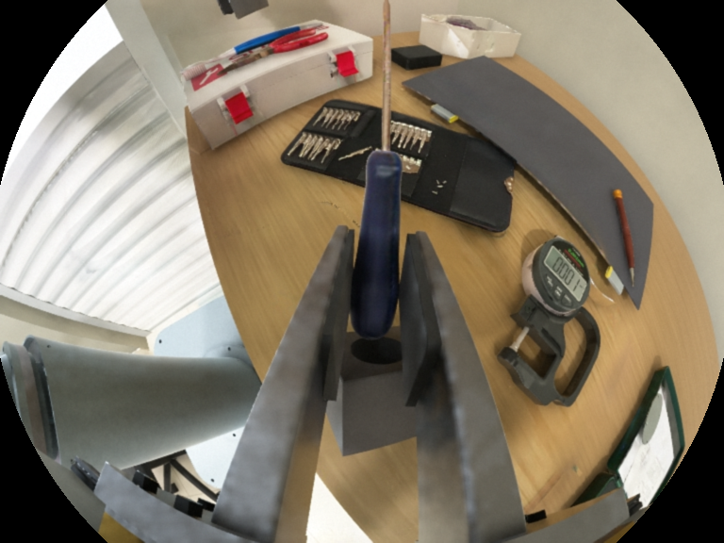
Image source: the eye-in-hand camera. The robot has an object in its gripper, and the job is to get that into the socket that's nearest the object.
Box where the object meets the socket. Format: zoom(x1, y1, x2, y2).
zoom(230, 130, 530, 430)
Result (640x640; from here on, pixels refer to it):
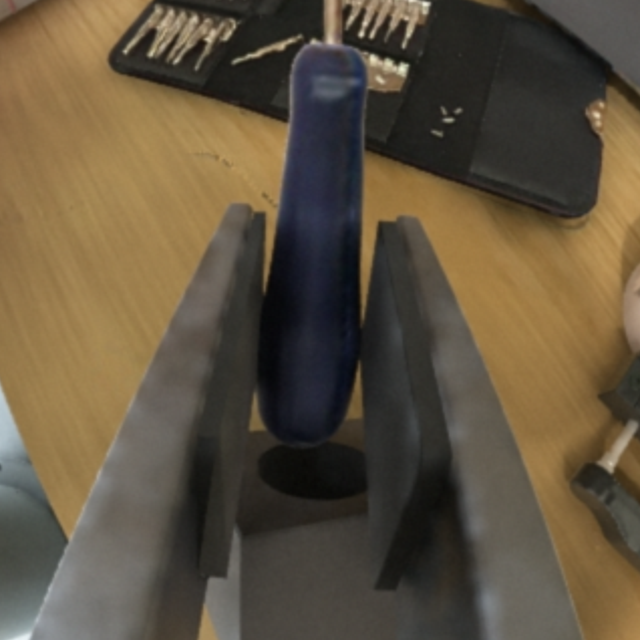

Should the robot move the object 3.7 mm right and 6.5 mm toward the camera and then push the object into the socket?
No. Swing the object's rear end 4 degrees away from the camera, pivoting on its leading end. Then make that move, and guide it straight in.

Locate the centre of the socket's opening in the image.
(317, 467)

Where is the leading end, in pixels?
(300, 436)

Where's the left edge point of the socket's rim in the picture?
(256, 463)

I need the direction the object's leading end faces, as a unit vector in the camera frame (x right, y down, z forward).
[-0.05, 0.96, 0.28]

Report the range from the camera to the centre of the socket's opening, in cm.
10.2 cm

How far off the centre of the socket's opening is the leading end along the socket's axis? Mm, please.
2.9 mm

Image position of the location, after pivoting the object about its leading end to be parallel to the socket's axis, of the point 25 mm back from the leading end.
(306, 310)

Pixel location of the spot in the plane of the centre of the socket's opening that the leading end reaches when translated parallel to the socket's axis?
(299, 450)
